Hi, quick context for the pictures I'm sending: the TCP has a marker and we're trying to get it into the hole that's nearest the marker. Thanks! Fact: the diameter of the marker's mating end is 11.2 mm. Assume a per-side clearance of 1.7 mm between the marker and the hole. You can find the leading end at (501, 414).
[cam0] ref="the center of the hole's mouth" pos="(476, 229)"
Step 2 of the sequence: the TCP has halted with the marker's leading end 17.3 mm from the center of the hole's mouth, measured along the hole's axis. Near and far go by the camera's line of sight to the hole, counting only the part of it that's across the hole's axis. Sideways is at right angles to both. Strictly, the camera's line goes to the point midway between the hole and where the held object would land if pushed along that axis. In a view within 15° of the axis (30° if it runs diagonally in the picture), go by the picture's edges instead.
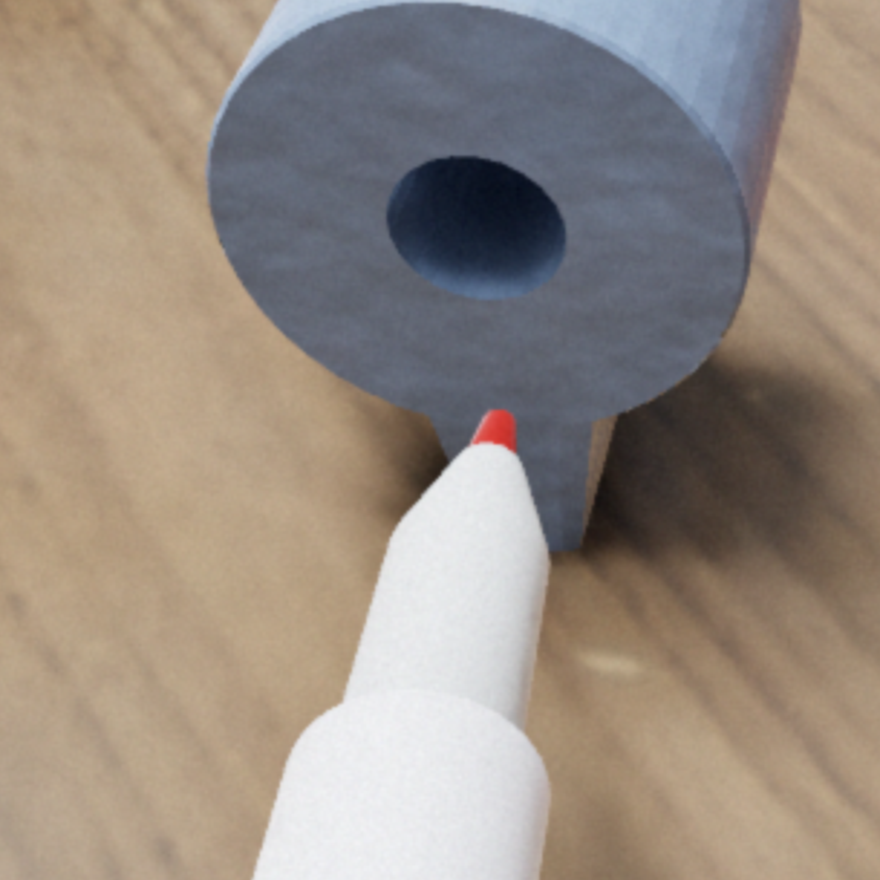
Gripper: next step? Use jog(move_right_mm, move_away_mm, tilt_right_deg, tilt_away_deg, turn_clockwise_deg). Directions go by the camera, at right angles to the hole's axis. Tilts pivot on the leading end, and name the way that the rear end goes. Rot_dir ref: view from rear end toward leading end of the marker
jog(-6.6, -1.5, -3, 9, 0)
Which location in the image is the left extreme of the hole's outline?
(388, 199)
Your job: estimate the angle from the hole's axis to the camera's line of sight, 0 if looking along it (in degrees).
41
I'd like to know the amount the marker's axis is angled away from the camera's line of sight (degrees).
36
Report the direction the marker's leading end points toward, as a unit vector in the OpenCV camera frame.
[-0.03, -0.47, 0.88]
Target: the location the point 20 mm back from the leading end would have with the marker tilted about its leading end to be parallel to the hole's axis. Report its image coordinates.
(433, 615)
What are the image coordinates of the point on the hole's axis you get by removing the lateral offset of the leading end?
(421, 373)
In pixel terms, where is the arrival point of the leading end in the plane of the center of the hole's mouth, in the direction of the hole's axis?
(549, 268)
